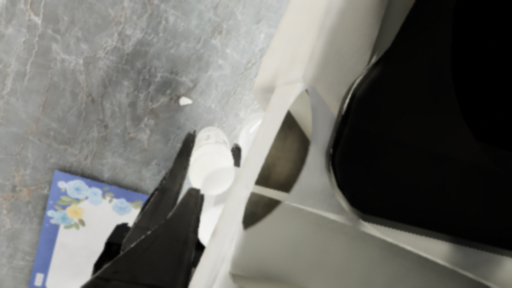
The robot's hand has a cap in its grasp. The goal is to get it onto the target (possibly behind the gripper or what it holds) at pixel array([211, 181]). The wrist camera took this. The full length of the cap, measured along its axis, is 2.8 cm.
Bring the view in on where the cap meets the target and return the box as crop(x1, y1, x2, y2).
crop(150, 120, 270, 240)
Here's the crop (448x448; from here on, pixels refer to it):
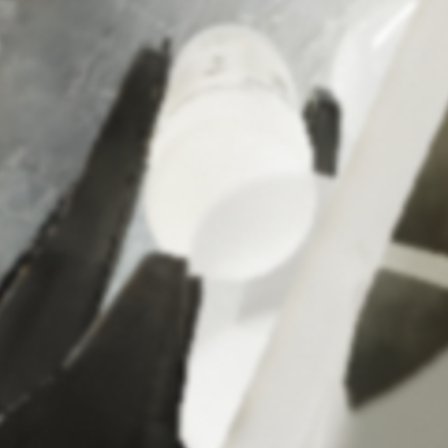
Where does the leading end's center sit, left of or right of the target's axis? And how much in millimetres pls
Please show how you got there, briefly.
Leading end at (291, 260), target at (229, 228)
Gap along the axis ≈ 11.9 mm
Pushed straight on, it lands at (291, 216)
Its miss has a component of 60.7 px right
Scale that way ≈ 7.49 px/mm
Offset = 60.7 / 7.49 = 8.1 mm
Answer: 8.1 mm right
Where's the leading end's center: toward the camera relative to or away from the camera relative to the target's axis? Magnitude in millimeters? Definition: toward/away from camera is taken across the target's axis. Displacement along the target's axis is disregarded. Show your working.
Leading end at (291, 260), target at (229, 228)
Gap along the axis ≈ 11.9 mm
Pushed straight on, it lands at (291, 216)
Its miss has a component of 14.1 px toward the camera
Scale that way ≈ 6.64 px/mm
Offset = 14.1 / 6.64 = 2.1 mm
Answer: 2.1 mm toward
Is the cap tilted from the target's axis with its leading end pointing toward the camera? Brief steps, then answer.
Leading end at (291, 260)
10 mm back along its center line: (292, 307)
If it were straight, that would be at (292, 303)
The difference has a component of 4.7 px away from the camera
At about 7.42 px/mm, that's 4.7 / 7.42 = 0.6 mm
Its back end leans asin(0.6 / 10) = 3° that way, so its leading end points toward the camera
Answer: Yes
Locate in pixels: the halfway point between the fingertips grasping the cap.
(293, 341)
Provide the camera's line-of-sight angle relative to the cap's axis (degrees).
33
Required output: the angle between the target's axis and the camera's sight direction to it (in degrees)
28
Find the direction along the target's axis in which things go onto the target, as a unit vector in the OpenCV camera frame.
[-0.09, -0.36, 0.93]
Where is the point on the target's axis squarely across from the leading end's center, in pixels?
(225, 273)
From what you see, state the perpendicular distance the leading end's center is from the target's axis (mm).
8.4
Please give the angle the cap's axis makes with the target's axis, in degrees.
4
